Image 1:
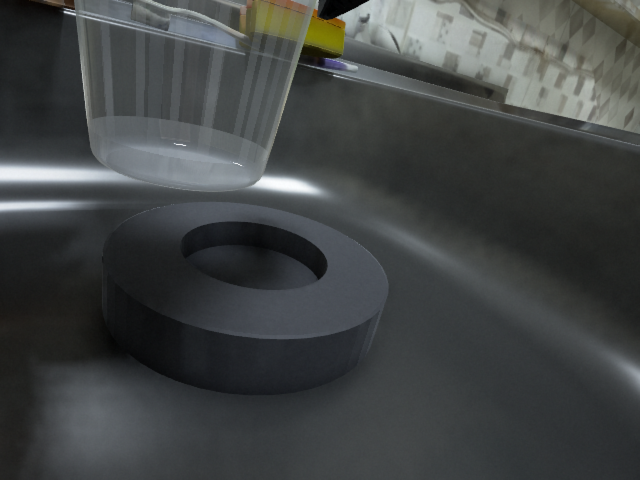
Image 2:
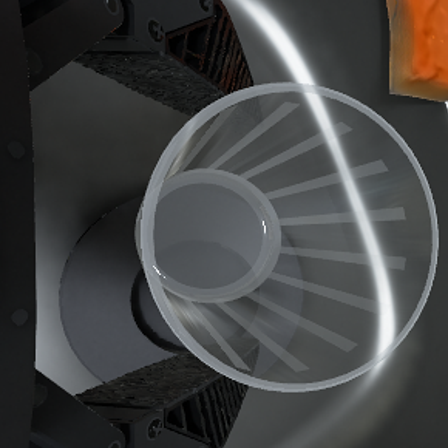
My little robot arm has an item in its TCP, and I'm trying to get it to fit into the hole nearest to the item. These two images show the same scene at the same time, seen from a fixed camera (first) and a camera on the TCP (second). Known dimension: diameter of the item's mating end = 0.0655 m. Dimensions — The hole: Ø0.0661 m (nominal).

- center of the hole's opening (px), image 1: (256,250)
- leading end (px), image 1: (182,167)
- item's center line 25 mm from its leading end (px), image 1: (189,102)
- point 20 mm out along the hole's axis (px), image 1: (263,210)
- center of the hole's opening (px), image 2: (200,298)
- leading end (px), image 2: (208,236)
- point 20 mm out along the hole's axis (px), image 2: (209,301)
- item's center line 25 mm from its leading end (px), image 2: (222,237)
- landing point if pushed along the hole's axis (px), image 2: (193,236)
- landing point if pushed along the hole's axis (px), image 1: (175,243)
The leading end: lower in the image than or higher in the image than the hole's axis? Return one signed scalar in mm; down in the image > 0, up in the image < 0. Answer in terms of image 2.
-35
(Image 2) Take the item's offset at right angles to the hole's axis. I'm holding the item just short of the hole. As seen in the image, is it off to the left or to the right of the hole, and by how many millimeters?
To the left, 2 mm
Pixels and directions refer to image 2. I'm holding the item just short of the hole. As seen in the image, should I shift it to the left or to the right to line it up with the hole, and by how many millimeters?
To the right, 2 mm
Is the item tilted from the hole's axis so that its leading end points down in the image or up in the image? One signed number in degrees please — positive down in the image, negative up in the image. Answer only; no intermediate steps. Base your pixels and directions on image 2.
-1
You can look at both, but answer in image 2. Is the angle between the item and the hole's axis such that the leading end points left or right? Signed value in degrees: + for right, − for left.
0
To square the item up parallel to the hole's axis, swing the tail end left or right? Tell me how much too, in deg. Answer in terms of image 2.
0°
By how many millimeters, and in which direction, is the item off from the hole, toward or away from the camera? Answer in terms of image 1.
3 mm toward the camera
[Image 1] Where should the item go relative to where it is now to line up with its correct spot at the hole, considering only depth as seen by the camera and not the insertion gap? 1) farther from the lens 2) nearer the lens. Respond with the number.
1
